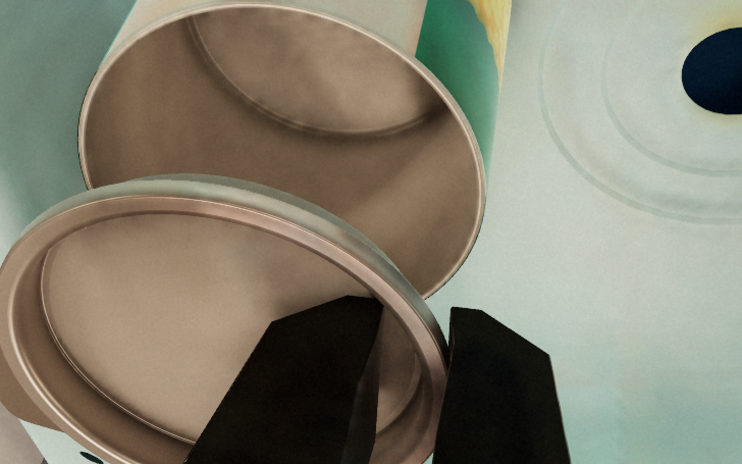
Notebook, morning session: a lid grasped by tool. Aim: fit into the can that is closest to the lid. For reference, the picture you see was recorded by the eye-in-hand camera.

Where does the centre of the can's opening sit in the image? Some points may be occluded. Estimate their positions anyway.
(275, 187)
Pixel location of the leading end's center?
(230, 327)
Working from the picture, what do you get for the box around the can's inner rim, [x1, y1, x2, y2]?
[85, 7, 476, 326]
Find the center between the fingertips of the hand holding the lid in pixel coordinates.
(418, 361)
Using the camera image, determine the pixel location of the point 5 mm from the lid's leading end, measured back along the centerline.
(221, 353)
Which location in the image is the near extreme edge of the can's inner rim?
(330, 20)
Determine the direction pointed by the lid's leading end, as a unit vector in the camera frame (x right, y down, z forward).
[0.23, -0.72, 0.66]
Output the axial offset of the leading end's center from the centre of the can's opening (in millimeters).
21.2 mm
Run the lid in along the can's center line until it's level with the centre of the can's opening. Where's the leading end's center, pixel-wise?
(264, 226)
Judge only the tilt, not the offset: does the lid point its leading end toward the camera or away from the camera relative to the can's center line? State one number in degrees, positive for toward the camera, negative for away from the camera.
1
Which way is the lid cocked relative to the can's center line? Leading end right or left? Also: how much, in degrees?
0°
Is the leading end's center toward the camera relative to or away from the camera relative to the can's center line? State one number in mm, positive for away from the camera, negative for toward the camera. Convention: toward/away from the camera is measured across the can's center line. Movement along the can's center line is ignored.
8.1
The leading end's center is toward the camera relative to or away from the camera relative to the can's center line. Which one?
Away
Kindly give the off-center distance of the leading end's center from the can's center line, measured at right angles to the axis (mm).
8.1 mm
